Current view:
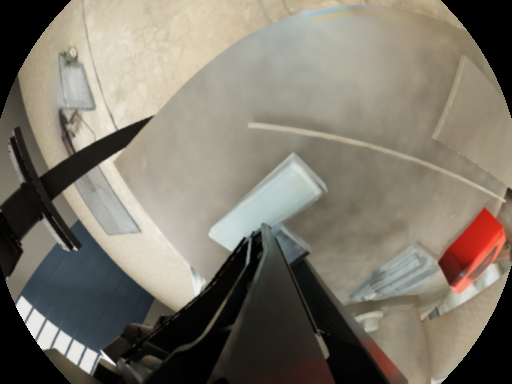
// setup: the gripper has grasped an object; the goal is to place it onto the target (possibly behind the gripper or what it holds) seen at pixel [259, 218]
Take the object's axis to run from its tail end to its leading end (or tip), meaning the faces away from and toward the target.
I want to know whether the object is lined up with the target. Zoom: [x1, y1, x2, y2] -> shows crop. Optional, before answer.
[150, 130, 400, 380]
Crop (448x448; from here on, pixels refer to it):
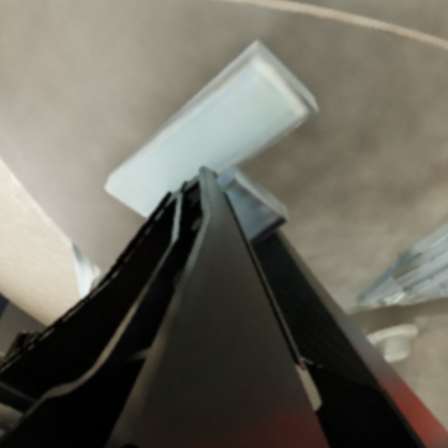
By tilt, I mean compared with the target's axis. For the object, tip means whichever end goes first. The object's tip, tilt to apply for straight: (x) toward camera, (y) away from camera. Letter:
x
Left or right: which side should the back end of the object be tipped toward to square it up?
Left
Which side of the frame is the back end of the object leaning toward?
Right
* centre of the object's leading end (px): (176, 251)
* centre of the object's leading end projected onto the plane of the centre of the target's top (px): (182, 224)
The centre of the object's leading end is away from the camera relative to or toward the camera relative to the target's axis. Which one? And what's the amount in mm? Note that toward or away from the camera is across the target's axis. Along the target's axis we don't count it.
27.3 mm away
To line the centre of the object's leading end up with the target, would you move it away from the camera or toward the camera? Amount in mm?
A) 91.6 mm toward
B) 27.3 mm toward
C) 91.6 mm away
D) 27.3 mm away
B
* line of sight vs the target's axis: 42°
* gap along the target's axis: 9.8 mm
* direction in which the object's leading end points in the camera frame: [0.06, -0.38, 0.92]
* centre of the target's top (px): (195, 158)
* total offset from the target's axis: 27.3 mm
